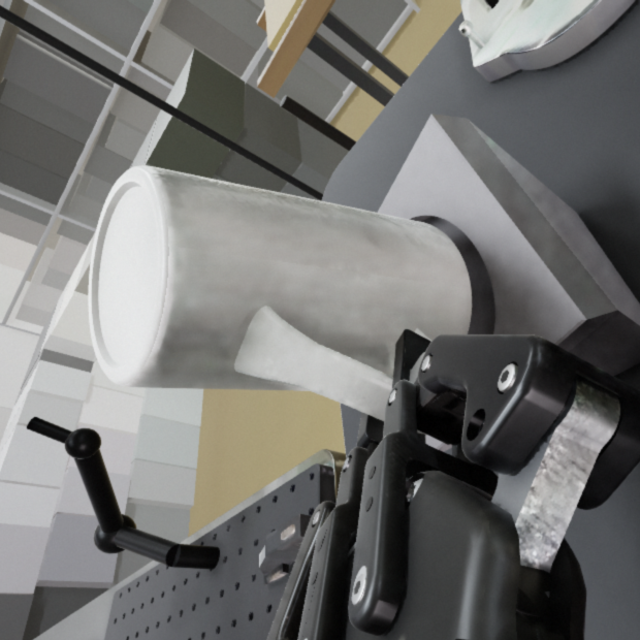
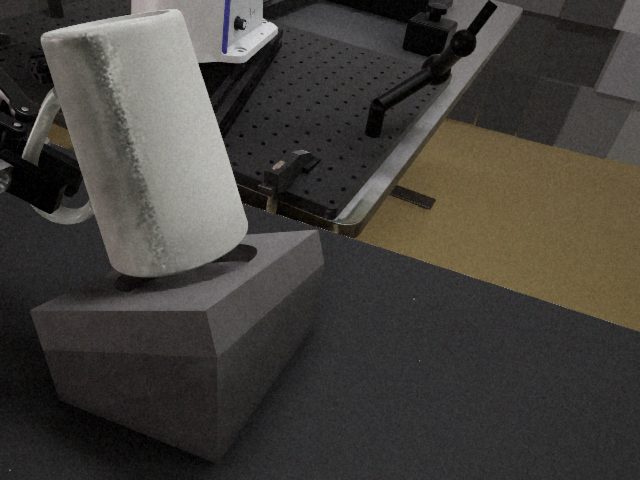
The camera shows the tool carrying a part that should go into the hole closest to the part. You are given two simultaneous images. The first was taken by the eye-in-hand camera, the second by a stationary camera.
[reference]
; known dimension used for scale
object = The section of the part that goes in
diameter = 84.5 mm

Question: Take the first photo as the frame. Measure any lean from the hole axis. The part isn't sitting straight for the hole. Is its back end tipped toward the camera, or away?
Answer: Toward

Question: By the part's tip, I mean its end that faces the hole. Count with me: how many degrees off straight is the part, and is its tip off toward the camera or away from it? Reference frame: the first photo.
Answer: 8 degrees, away from the camera.

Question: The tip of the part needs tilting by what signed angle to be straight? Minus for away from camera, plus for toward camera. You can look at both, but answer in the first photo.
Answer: +8°

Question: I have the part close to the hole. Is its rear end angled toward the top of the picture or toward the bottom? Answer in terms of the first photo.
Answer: Top
